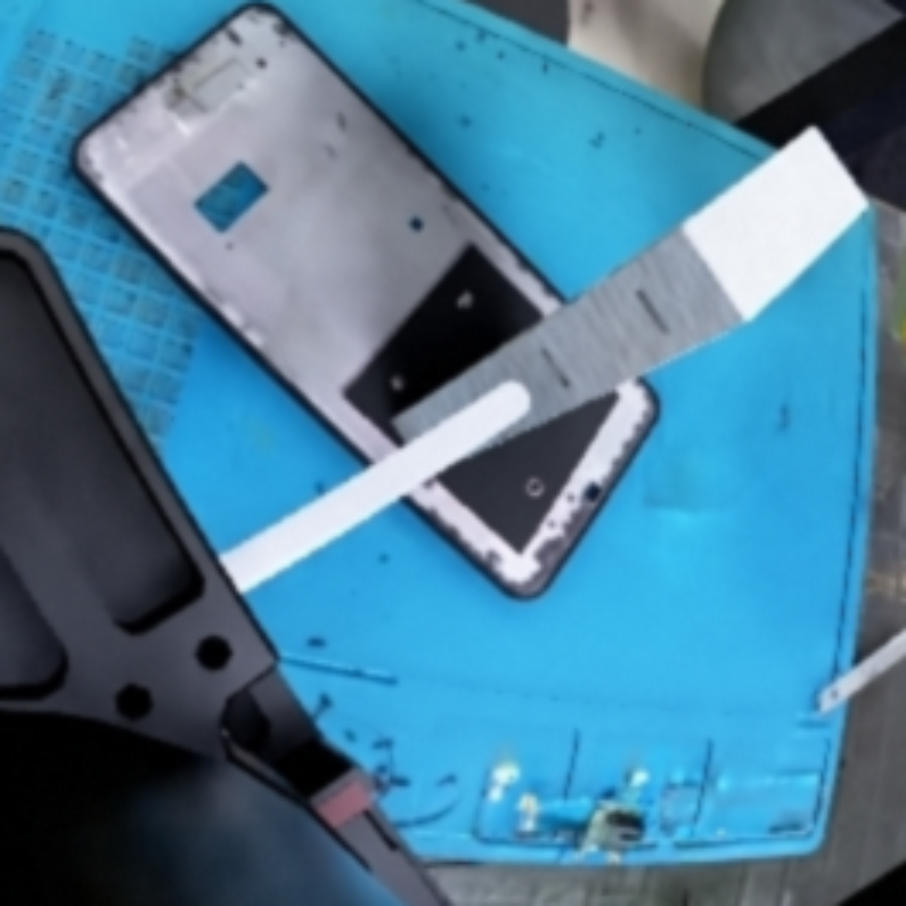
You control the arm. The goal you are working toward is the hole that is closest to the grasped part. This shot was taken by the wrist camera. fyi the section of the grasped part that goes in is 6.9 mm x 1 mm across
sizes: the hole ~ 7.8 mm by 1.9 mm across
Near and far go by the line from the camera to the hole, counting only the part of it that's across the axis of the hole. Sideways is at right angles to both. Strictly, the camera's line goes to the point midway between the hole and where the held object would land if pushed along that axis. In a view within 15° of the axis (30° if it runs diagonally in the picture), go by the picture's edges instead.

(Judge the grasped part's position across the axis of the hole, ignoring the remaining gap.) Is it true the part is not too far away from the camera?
No
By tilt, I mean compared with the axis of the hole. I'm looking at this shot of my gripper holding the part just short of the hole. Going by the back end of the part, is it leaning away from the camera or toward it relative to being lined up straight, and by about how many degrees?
Away from the camera, 10°
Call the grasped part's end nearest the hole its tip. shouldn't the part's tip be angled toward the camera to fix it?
no
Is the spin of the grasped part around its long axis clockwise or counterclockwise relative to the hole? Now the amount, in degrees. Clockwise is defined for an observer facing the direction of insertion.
Can't tell exactly from this view: probably between 35° clockwise and 3° counterclockwise. A closer look or another angle would help.
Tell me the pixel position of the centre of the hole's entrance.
(555, 368)
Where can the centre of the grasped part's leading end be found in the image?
(526, 390)
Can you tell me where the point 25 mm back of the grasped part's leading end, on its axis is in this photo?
(409, 466)
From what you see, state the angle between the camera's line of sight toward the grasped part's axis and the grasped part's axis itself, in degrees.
69°
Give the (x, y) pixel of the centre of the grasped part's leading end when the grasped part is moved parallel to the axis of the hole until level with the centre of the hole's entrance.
(547, 374)
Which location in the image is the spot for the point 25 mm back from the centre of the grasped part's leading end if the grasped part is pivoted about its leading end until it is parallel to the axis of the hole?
(418, 466)
